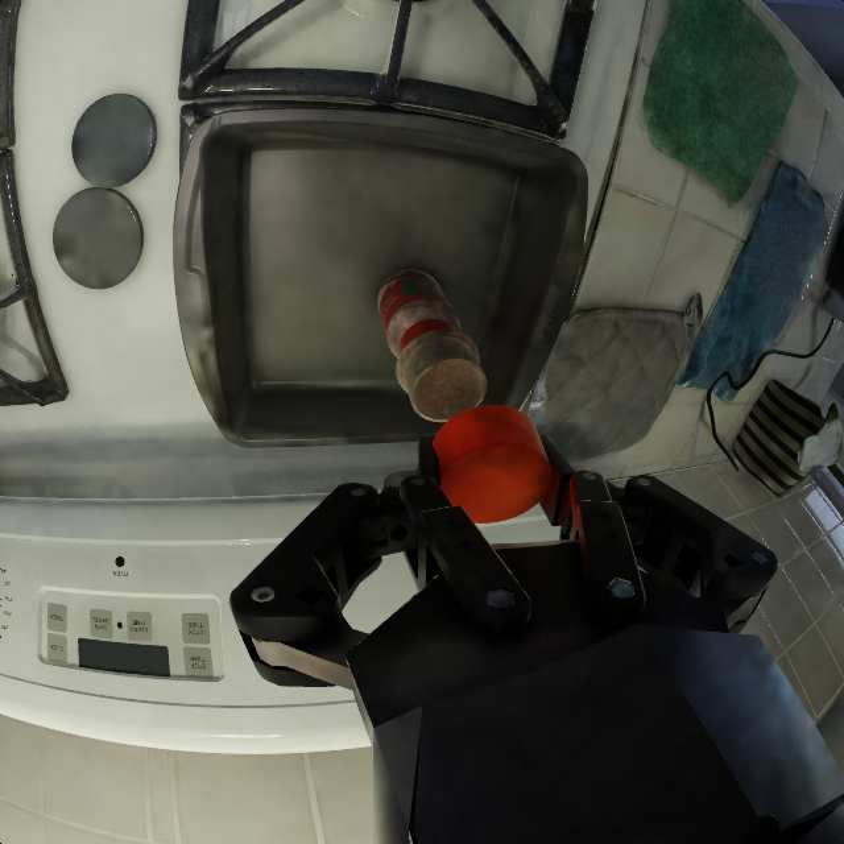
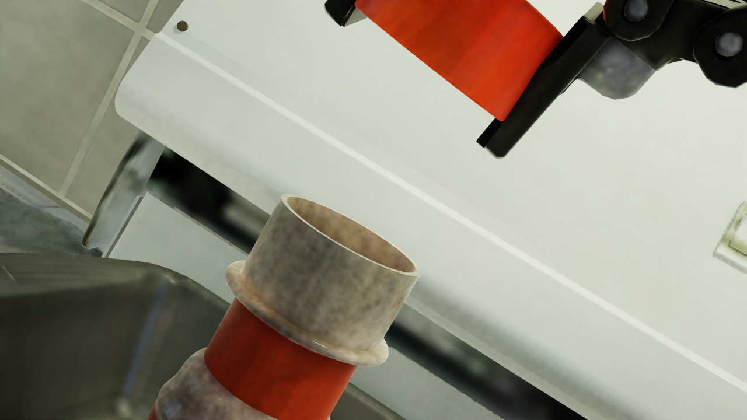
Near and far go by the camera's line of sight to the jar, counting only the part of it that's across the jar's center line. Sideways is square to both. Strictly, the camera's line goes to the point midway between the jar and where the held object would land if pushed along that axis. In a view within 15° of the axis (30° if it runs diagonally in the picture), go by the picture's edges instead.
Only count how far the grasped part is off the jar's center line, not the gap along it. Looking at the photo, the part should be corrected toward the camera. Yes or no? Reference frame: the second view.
No

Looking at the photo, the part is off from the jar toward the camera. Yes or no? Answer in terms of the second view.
Yes

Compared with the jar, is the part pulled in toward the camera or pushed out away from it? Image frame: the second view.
Pulled in

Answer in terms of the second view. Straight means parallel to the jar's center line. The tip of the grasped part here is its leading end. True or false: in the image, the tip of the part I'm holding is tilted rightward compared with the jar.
False

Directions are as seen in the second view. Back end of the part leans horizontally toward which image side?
Right

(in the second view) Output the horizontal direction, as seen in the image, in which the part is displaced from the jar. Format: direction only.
left

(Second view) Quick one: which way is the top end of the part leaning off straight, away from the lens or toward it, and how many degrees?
Toward the lens, 2.2°

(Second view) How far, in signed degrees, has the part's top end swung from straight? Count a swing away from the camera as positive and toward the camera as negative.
-2.2°

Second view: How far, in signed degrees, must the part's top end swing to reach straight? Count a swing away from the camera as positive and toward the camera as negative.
+2.2°
